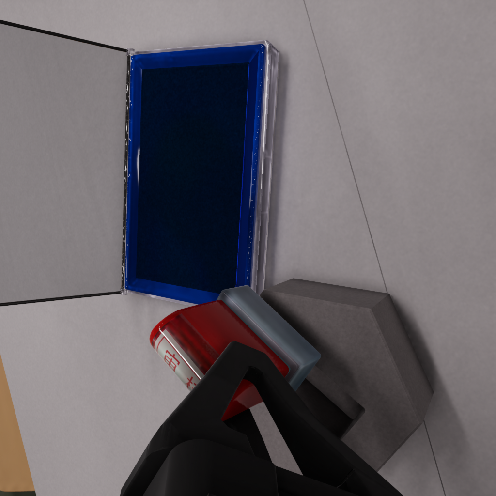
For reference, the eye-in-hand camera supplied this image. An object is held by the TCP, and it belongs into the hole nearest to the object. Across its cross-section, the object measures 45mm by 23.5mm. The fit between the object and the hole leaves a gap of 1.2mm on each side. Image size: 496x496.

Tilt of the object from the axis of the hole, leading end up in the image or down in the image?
down
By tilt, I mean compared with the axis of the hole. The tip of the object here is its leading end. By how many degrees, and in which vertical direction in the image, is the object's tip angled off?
2° down
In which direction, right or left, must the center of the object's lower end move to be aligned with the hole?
right
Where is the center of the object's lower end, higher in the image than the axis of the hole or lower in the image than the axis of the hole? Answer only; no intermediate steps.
higher
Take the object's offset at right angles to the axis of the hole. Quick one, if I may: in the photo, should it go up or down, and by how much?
Down, 26.1 mm
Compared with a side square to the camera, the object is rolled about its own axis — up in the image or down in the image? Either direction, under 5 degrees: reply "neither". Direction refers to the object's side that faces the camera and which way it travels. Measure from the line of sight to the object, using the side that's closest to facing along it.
up
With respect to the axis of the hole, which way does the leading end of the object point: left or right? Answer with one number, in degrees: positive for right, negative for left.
7
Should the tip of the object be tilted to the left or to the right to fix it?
The tip should be tilted to the left.
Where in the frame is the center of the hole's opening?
(306, 392)
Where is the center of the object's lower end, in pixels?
(269, 338)
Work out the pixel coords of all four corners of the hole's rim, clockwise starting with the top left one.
(281, 335), (366, 410), (332, 450), (252, 376)
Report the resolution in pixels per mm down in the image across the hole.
2.2
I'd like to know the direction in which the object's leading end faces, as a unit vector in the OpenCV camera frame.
[0.58, -0.05, 0.82]
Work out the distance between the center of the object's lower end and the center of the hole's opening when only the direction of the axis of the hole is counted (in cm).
1.20 cm
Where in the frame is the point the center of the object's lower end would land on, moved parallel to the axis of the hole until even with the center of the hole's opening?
(280, 331)
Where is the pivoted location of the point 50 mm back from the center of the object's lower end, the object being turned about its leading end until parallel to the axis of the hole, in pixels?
(205, 376)
